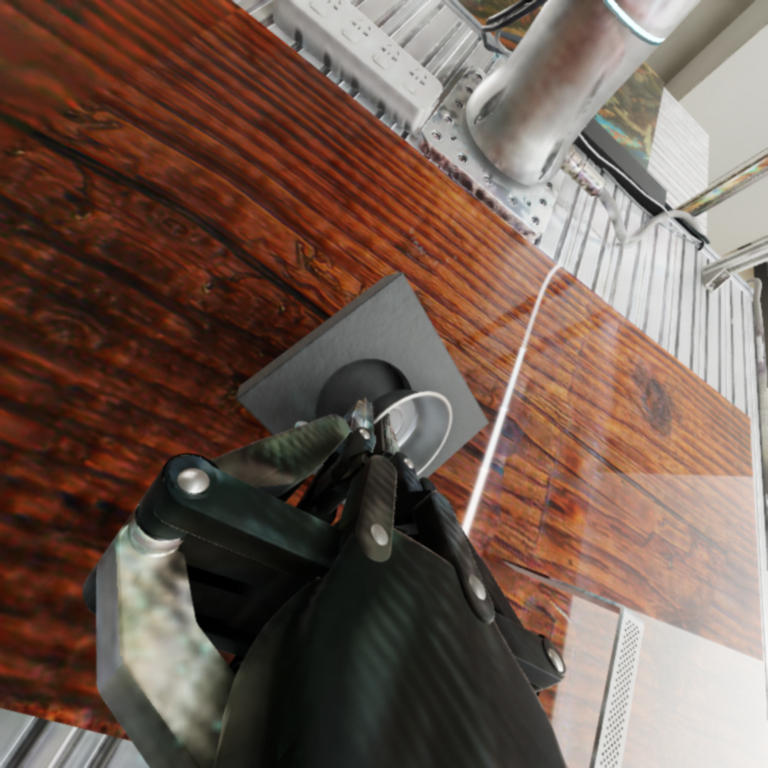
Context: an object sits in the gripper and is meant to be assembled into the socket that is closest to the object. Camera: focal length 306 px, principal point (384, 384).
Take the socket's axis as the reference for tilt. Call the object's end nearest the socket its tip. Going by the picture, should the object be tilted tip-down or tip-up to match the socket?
tip-down
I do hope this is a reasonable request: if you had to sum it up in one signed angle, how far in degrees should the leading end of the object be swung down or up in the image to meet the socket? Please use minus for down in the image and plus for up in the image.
-18°
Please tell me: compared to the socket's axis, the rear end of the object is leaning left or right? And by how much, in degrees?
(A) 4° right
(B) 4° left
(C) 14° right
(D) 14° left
C
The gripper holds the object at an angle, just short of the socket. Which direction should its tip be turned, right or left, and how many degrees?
Right, 14 degrees
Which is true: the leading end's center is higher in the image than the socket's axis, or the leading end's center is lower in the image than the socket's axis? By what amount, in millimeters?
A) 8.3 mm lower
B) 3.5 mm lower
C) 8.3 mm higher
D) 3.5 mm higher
A
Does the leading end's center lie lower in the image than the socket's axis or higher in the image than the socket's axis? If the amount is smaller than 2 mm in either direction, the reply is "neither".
Lower
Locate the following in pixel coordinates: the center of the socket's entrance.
(367, 409)
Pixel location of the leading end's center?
(385, 426)
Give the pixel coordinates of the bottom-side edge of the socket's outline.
(367, 456)
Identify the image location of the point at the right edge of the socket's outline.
(413, 403)
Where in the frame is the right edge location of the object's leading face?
(417, 414)
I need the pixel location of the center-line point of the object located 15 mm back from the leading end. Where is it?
(398, 440)
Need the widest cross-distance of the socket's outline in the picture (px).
103 px
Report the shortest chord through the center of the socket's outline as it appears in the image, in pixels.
92 px
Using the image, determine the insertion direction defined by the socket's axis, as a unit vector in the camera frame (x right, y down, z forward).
[-0.35, -0.24, 0.91]
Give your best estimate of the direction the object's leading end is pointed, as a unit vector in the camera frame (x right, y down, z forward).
[-0.55, -0.49, 0.68]
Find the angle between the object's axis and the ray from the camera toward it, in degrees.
53°
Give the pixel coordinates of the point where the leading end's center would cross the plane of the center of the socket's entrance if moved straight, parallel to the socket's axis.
(378, 419)
